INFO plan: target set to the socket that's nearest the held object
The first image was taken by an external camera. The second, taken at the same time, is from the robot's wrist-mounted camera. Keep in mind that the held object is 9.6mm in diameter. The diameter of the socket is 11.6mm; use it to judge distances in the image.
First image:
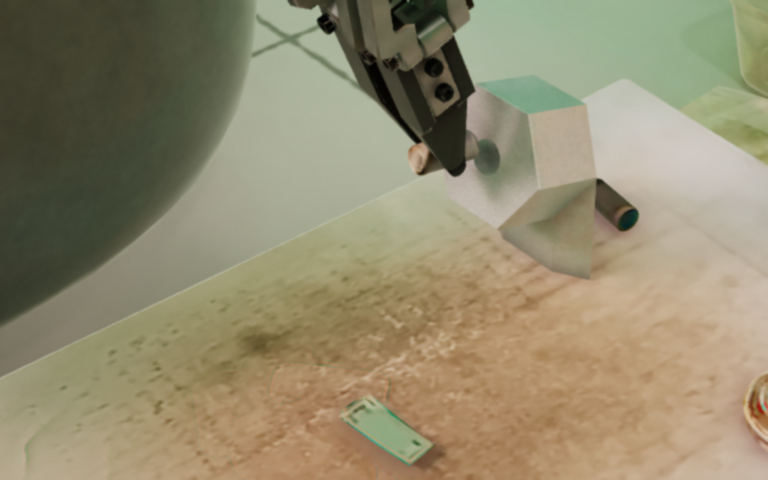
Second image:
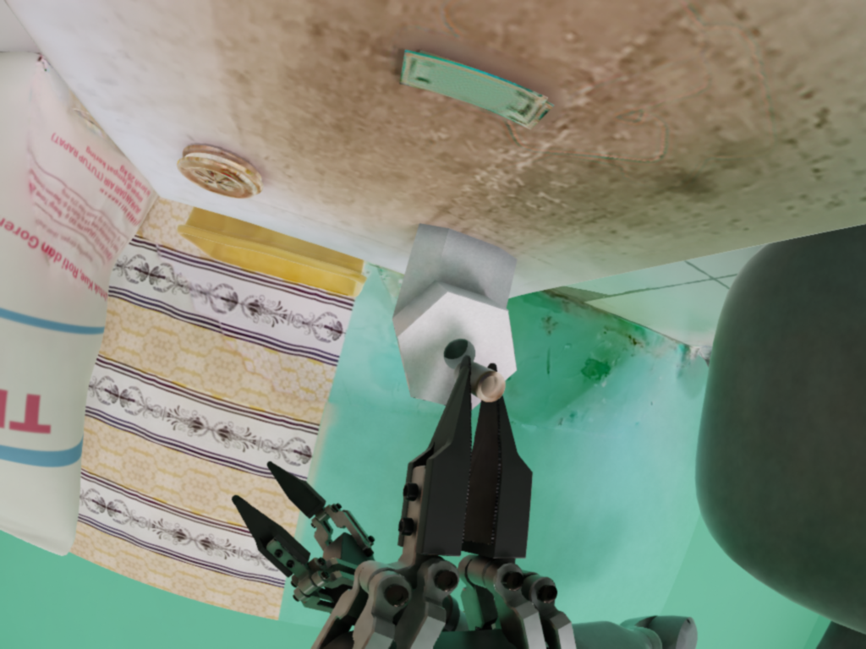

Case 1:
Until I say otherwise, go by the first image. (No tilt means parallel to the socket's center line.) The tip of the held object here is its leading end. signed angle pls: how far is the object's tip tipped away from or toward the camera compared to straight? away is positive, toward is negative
-10.2°
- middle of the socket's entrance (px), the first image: (486, 157)
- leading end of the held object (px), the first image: (469, 144)
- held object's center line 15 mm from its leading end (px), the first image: (431, 156)
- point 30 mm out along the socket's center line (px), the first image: (417, 170)
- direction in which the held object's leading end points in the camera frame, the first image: [0.81, -0.28, 0.52]
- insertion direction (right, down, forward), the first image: [0.73, -0.16, 0.67]
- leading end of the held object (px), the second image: (466, 373)
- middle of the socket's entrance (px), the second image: (459, 354)
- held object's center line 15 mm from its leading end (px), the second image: (484, 383)
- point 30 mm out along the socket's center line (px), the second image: (481, 386)
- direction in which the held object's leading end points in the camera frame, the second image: [-0.29, -0.09, 0.95]
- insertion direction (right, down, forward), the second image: [-0.15, -0.23, 0.96]
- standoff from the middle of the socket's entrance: 6 mm
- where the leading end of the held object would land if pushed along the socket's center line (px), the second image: (462, 367)
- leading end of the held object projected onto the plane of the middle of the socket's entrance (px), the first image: (484, 141)
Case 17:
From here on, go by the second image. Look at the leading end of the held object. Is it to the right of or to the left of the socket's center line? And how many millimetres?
1 mm right
